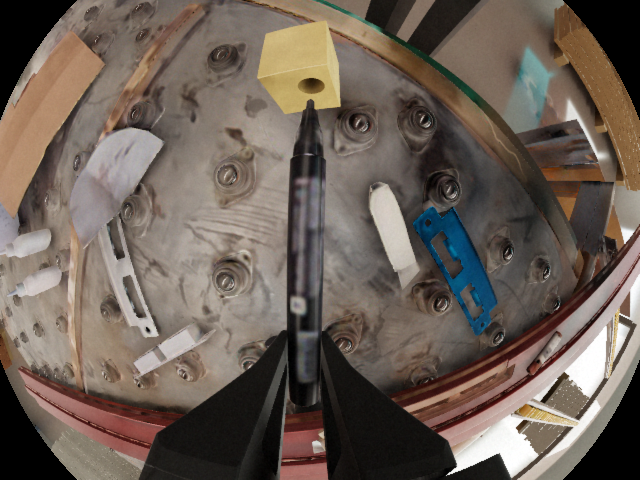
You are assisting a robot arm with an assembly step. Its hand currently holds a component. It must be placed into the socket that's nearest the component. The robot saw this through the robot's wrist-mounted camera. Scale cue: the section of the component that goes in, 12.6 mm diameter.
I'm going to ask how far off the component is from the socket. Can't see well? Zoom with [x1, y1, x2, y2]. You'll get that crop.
[250, 30, 440, 220]
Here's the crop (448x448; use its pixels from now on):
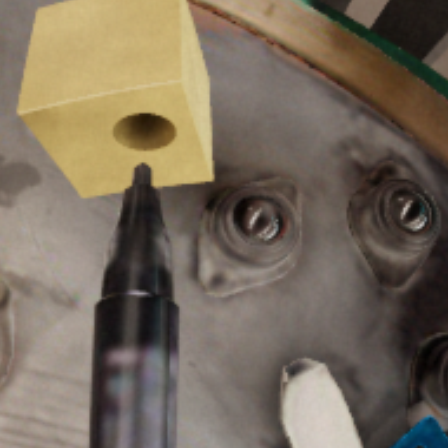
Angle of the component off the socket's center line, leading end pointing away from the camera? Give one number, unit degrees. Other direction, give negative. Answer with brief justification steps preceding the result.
If it were straight, the component would be seen about 54° from end-on
It's seen about 57° from end-on
Its back end leans 57 - 54 = 3° farther from the camera, so its leading end points closer to the camera
So: -3
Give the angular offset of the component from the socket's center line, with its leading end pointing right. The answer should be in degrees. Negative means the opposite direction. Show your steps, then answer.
Leading end at [143, 164]
50 mm back along its center line: [133, 416]
If it were straight, that would be at [138, 414]
The difference has a component of 5.5 px left
At about 5.91 px/mm, that's 5.5 / 5.91 = 0.9 mm
Its back end leans asin(0.9 / 50) = 1° that way, so its leading end points right
So: 1
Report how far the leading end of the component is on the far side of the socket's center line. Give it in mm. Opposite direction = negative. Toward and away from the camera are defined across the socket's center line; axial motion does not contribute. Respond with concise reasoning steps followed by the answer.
Leading end at [143, 164], socket at [144, 132]
Gap along the axis ≈ 14.2 mm
Pushed straight in, it lands at [144, 111]
Its miss has a component of 21.0 px closer to the camera
Scale that way ≈ 2.87 px/mm
Offset = 21.0 / 2.87 = 7.3 mm
So: -7.3
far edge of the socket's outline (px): [144, 150]
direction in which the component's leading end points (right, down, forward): [0.02, -1.00, -0.02]
